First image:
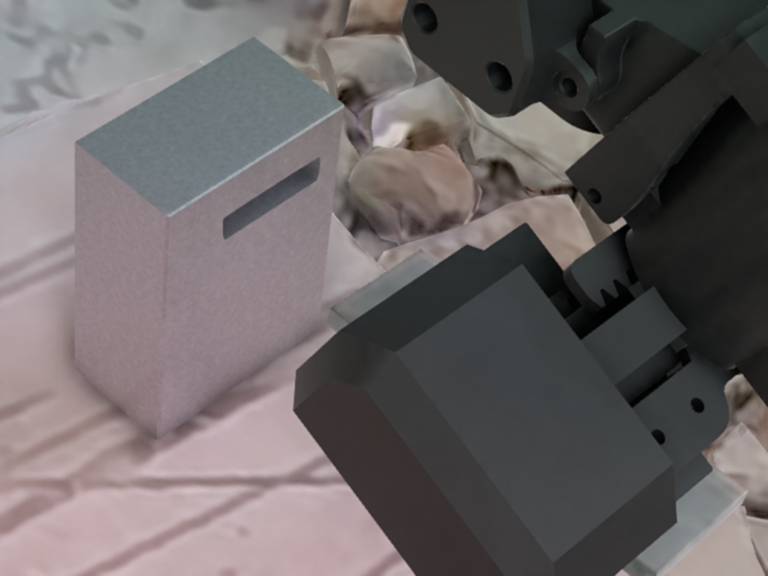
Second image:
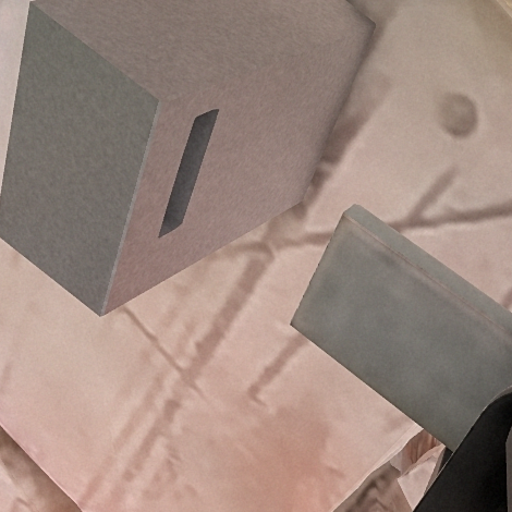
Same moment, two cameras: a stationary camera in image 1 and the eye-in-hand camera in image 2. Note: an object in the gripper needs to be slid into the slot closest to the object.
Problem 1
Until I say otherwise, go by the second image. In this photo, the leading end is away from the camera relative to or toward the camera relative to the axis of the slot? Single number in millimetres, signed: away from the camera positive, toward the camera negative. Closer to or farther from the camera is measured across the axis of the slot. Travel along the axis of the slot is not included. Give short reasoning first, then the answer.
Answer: The second image: leading end at [321, 264], slot at [187, 175]
The first image: leading end at [373, 286], slot at [271, 198]
Let g be the gap along the axis, d the offset away from the second image's camera, and s the offset downward in the second image
s ≈ -2.3 mm
In the second image it looks 31.5 mm out along the axis: 0.91 g + 0.41 d = 31.5
In the first image it looks 1.6 mm across the axis (down is positive): 0.96 d + 0.27 s = 1.6
Solving: g = 33.6 mm, d = 2.3 mm
So: +2.3
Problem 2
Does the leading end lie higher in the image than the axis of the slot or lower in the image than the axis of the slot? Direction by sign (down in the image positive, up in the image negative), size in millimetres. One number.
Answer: -2.3
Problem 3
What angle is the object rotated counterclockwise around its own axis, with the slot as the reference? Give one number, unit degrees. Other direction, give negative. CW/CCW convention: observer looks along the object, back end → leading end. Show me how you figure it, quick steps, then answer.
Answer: Across its leading end, its midline runs from [295, 317] to [349, 205]
Matched to the slot, that would run from [298, 316] to [347, 207]
So it's rolled about 3° clockwise
So: -3
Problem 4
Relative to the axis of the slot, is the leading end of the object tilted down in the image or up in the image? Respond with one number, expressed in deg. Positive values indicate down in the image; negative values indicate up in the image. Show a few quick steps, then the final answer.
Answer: Leading end at [321, 264]
30 mm back along its center line: [436, 349]
If it were straight, that would be at [434, 351]
The difference has a component of 3.0 px up in the image
At about 4.87 px/mm, that's 3.0 / 4.87 = 0.6 mm
Its back end leans asin(0.6 / 30) = 1° that way, so its leading end points down in the image
So: +1
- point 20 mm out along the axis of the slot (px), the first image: [331, 245]
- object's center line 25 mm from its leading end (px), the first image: [452, 348]
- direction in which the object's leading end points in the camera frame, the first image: [-0.72, -0.56, 0.40]
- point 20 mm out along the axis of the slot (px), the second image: [261, 232]
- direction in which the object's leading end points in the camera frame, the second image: [-0.80, -0.60, 0.08]
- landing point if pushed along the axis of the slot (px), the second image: [197, 169]
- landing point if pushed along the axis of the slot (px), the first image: [272, 207]
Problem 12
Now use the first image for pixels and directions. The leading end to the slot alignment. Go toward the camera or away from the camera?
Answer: toward
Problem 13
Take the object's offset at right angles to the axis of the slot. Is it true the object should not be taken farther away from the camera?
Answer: Yes
